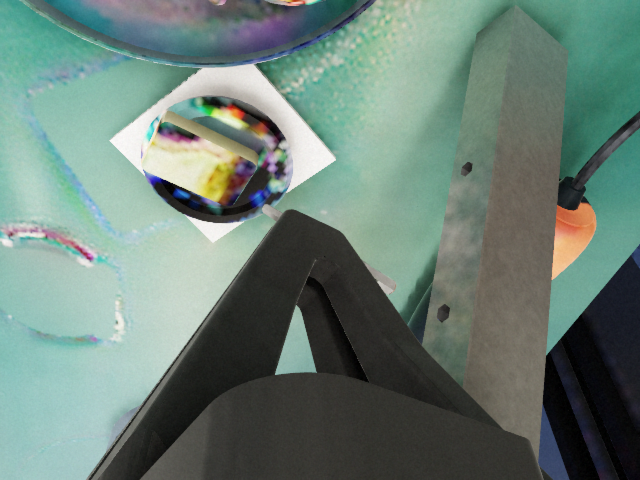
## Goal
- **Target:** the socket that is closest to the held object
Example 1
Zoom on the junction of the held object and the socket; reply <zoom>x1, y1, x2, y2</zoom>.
<zoom>350, 220, 490, 360</zoom>
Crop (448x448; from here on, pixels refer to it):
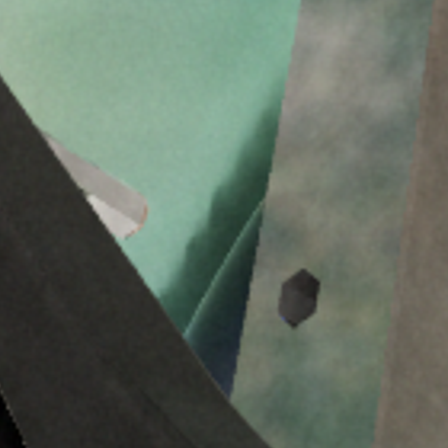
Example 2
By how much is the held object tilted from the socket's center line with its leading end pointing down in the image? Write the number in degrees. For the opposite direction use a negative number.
4
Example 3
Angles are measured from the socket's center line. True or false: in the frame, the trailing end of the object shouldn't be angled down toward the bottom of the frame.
False
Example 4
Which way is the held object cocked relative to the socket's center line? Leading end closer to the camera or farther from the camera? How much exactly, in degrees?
7° closer
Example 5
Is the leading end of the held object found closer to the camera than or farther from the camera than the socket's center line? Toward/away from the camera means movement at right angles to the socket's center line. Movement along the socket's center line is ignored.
Closer
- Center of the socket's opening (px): (298, 298)
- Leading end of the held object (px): (138, 219)
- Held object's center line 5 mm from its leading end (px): (83, 185)
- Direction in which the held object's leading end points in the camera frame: [0.81, 0.51, 0.28]
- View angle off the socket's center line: 52°
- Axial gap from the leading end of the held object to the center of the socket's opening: 17 mm
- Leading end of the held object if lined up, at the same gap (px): (124, 208)
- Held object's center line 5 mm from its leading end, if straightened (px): (84, 191)
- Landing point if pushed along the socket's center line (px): (314, 310)
